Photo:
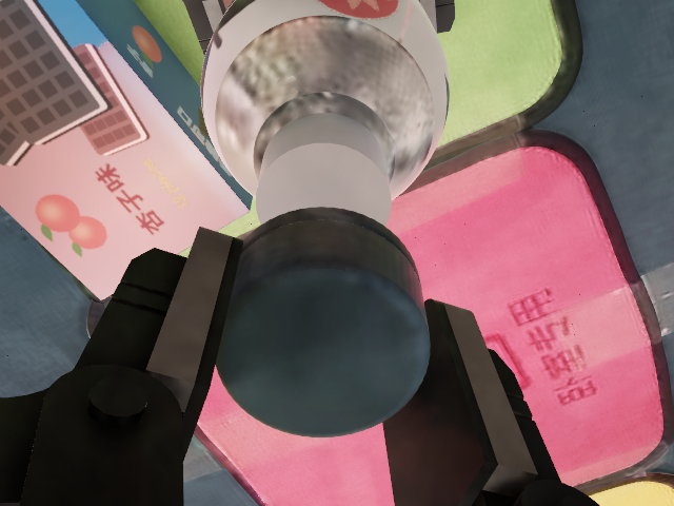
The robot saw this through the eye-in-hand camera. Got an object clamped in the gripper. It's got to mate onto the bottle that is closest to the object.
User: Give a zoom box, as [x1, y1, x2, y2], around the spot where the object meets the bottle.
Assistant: [150, 60, 530, 440]
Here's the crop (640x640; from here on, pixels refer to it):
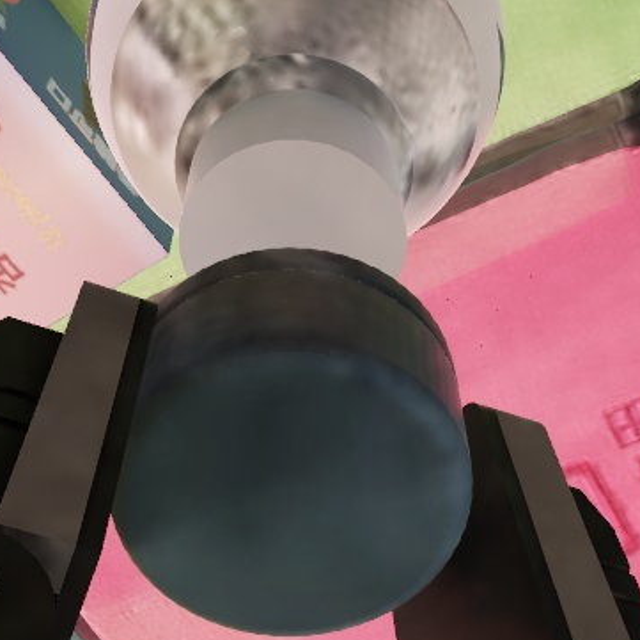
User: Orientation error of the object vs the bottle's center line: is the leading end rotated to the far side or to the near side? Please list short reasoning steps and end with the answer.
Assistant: Leading end at [290, 394]
10 mm back along its center line: [290, 455]
If it were straight, that would be at [289, 461]
The difference has a component of 6.1 px to the near side
At about 8.76 px/mm, that's 6.1 / 8.76 = 0.7 mm
Its tail end leans asin(0.7 / 10) = 4° that way, so its leading end points to the far side
=> Far side
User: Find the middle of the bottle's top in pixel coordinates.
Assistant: [292, 245]
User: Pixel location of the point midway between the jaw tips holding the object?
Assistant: [282, 473]
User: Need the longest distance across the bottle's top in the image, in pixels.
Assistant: 228
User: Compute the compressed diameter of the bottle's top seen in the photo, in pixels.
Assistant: 201
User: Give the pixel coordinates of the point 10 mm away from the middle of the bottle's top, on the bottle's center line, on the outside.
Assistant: [292, 289]
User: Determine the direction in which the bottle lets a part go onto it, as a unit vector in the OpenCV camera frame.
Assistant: [-0.01, -0.54, 0.84]
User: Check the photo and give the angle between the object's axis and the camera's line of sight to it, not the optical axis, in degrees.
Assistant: 32
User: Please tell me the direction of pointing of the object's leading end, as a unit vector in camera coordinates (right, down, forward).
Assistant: [-0.02, -0.48, 0.87]
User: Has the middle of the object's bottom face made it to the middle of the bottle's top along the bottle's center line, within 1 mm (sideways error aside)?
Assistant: No
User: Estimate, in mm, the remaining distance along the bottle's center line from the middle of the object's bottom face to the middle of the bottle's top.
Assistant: 29.6 mm
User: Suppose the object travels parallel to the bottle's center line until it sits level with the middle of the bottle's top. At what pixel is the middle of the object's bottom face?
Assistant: [292, 245]
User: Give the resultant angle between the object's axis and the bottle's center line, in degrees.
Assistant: 4
